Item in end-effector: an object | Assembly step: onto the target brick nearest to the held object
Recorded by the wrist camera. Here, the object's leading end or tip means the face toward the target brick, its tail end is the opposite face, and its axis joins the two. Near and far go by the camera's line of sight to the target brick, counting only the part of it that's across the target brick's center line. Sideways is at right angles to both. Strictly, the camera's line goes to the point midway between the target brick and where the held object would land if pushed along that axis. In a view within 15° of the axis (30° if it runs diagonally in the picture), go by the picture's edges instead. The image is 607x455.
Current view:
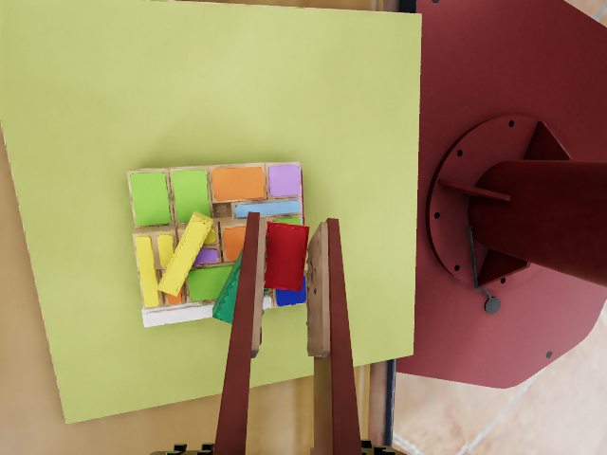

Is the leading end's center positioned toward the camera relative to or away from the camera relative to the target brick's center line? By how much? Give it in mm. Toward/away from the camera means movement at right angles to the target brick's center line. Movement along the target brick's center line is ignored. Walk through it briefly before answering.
Leading end at [281, 253], target brick at [248, 291]
Gap along the axis ≈ 4.7 mm
Pushed straight on, it lands at [279, 250]
Its miss has a component of 23.8 px toward the camera
Scale that way ≈ 2.36 px/mm
Offset = 23.8 / 2.36 = 10.1 mm
So: Toward, 10.1 mm

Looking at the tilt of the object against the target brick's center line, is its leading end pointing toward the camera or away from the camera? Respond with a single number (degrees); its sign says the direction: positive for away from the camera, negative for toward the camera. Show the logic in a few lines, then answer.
If it were straight, the object would be seen about 19° from end-on
It's seen about 9° from end-on
Its tail end leans 19 - 9 = 10° toward the camera, so its leading end points away from the camera
So: 10

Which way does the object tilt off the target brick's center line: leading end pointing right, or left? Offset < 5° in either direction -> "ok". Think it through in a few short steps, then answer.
Leading end at [281, 253]
10 mm back along its center line: [284, 257]
If it were straight, that would be at [287, 260]
The difference has a component of 1.2 px left
At about 2.79 px/mm, that's 1.2 / 2.79 = 0.4 mm
Its tail end leans asin(0.4 / 10) = 2° that way, so its leading end points right
So: ok

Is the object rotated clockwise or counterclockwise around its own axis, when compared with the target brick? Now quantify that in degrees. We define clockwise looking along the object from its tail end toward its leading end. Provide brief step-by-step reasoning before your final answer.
Across its leading end, its midline runs from [261, 251] to [302, 255]
Matched to the target brick, that would run from [263, 244] to [300, 262]
So it's rolled about 19° counterclockwise
So: Counterclockwise, 19°

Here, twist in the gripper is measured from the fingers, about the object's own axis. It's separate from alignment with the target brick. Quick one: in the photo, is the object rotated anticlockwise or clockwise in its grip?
It's rotated clockwise in its grip.

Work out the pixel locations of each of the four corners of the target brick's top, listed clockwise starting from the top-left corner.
[248, 251], [280, 264], [247, 329], [215, 318]

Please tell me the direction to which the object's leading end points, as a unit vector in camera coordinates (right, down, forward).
[-0.14, -0.06, 0.99]

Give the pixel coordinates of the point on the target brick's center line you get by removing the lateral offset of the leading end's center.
[249, 295]

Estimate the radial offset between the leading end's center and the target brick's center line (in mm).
20.6 mm
